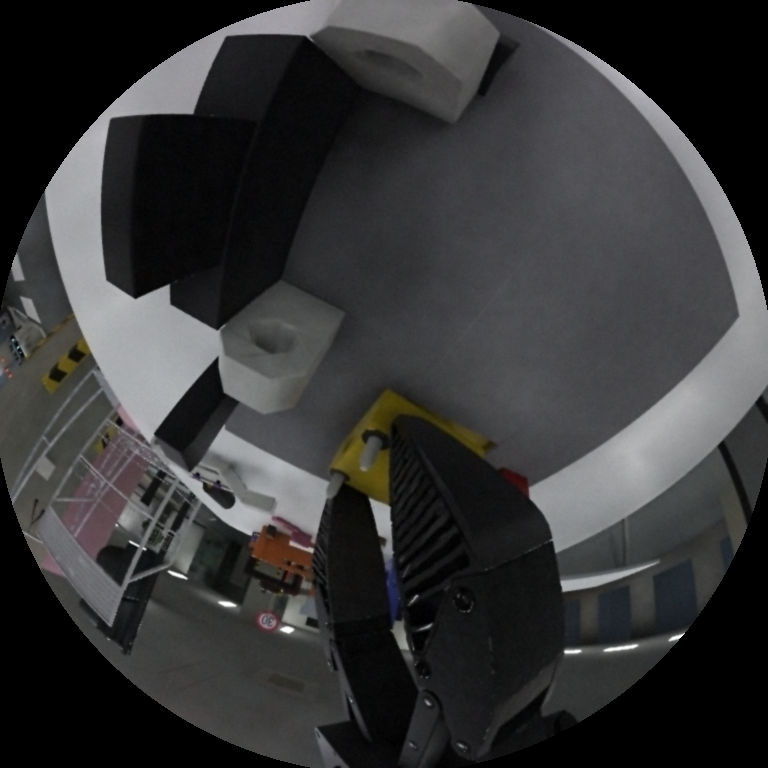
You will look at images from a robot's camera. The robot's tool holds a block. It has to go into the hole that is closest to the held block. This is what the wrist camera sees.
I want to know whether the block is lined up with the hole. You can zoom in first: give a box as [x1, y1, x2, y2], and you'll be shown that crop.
[230, 300, 510, 580]
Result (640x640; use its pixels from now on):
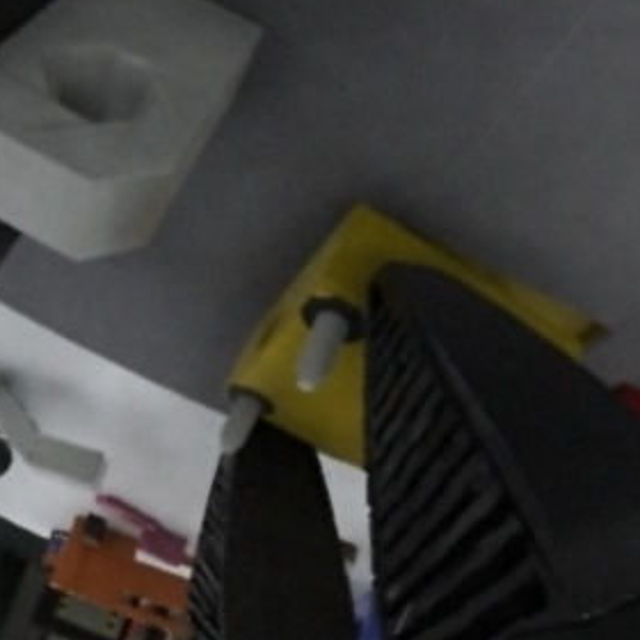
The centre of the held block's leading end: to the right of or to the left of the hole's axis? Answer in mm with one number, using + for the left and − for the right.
8.0
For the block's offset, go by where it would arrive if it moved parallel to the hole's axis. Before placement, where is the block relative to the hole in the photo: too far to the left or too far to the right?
It's too far to the left.
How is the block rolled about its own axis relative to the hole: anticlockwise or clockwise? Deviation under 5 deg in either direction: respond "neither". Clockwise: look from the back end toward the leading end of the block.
neither
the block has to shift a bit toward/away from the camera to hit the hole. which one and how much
away, 9.6 mm
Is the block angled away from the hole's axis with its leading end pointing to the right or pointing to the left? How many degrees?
Right, 7 deg
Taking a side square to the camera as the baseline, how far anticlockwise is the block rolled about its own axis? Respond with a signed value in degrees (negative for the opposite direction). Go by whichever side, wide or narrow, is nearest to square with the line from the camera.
-22
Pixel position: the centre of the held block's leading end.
(406, 332)
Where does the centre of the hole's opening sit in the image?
(446, 344)
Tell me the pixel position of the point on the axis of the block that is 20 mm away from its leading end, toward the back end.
(376, 423)
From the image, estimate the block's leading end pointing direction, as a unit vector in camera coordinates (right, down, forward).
[0.30, -0.62, 0.73]
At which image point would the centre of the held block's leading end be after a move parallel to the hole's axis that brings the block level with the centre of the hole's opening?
(410, 310)
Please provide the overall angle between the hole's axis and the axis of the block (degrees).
7 deg
